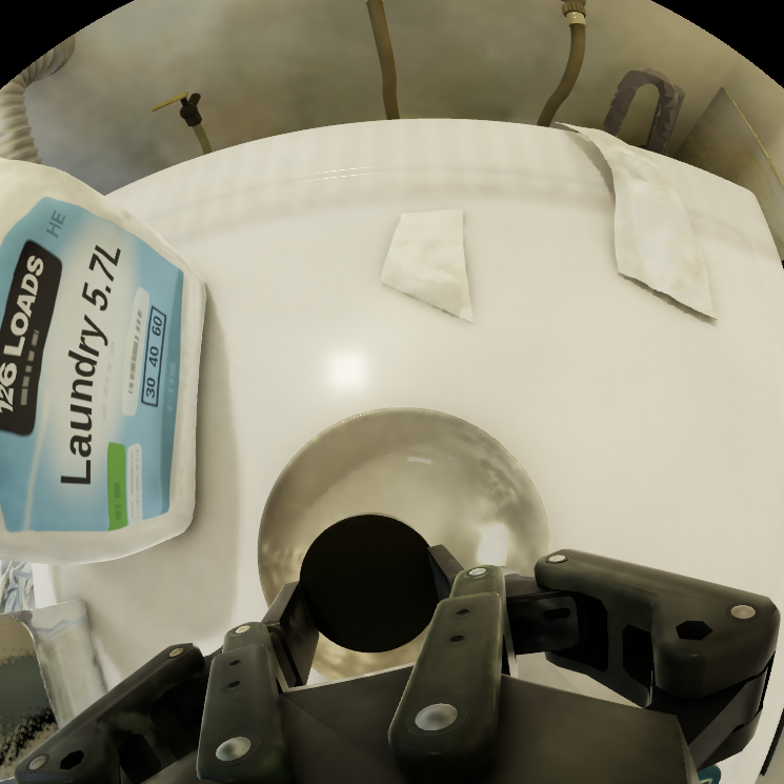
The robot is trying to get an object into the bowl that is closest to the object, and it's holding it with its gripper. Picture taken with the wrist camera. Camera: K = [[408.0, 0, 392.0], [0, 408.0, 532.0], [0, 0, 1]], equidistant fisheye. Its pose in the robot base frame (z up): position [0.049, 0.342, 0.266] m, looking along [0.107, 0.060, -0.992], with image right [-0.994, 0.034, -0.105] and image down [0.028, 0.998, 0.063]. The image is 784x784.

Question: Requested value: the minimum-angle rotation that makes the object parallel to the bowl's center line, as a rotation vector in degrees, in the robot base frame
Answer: [3, 7, 0]
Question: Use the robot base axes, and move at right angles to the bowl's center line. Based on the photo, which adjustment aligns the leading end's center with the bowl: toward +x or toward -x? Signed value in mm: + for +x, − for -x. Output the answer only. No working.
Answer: -8
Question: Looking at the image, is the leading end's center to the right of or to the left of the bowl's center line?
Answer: Left
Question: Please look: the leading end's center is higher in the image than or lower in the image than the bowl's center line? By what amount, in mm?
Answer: Lower, 2 mm
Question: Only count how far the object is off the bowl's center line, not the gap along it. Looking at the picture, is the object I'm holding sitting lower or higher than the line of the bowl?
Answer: lower
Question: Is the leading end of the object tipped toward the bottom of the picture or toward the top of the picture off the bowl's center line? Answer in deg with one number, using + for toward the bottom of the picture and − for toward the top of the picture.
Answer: -2.6
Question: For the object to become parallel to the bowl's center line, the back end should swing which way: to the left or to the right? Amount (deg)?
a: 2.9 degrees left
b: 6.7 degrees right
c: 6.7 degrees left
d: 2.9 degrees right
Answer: c
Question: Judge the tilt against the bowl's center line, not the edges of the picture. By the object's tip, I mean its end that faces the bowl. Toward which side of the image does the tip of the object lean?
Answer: Left
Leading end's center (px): (371, 577)
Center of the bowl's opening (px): (401, 560)
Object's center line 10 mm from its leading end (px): (370, 583)
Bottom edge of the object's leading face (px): (372, 638)
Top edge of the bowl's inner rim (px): (401, 411)
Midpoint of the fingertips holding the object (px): (372, 589)
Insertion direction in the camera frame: [0.10, -0.06, 0.99]
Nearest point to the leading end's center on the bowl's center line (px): (393, 572)
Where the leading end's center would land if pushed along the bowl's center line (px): (383, 564)
